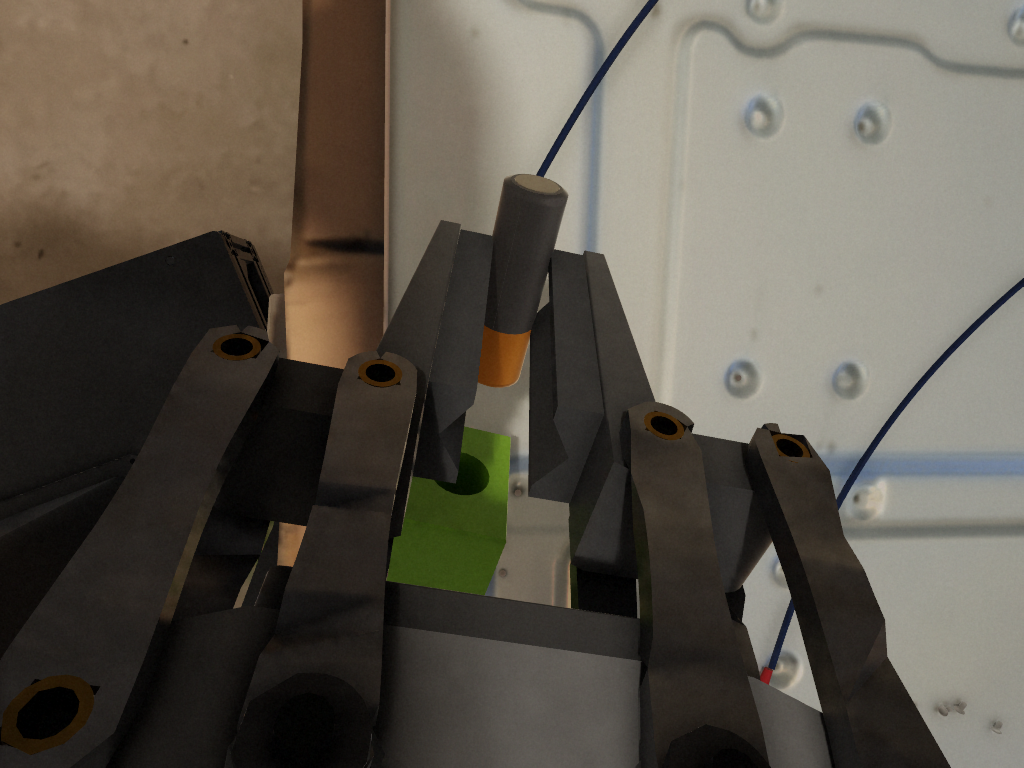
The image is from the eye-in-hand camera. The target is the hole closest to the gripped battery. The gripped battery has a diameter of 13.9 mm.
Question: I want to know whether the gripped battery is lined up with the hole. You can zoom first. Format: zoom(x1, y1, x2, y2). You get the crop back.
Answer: zoom(320, 160, 690, 530)
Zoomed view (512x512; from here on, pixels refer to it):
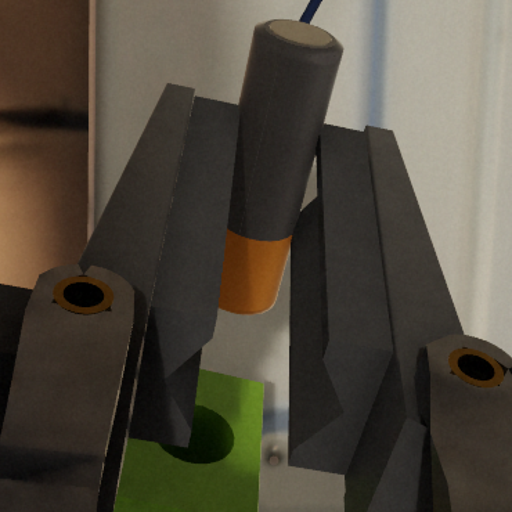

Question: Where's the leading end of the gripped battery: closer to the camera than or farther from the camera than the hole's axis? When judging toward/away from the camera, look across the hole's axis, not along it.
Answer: farther

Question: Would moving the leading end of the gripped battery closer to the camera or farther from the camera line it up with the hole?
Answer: closer

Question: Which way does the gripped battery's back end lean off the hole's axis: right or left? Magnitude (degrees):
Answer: 3° left

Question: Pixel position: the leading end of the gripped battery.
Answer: (236, 299)

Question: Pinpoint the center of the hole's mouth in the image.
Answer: (193, 432)

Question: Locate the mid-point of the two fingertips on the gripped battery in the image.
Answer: (266, 177)

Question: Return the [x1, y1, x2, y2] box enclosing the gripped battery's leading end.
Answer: [203, 279, 269, 320]

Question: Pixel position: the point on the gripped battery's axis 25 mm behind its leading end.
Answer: (265, 179)

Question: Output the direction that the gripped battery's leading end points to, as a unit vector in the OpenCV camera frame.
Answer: [-0.21, 0.79, 0.57]

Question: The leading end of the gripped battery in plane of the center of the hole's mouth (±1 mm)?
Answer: no

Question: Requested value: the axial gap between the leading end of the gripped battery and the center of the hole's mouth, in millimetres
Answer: 32.6

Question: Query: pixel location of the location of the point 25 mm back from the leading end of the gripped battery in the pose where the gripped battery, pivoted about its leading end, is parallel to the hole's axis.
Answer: (273, 181)

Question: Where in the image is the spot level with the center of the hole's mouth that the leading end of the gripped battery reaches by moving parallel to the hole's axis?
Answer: (196, 425)
